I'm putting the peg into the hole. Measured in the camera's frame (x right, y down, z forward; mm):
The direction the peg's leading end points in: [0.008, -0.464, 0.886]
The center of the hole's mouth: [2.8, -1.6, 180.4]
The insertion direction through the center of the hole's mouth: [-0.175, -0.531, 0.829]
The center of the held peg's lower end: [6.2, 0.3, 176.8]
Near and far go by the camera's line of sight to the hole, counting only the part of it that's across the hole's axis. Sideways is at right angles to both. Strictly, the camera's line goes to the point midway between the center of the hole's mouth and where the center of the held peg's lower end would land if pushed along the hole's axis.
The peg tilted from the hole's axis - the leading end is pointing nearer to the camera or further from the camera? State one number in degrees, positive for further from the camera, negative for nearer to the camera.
+8
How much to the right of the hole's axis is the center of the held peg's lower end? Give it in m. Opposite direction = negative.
+0.0025
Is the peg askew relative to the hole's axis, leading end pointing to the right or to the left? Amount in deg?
Right, 8°
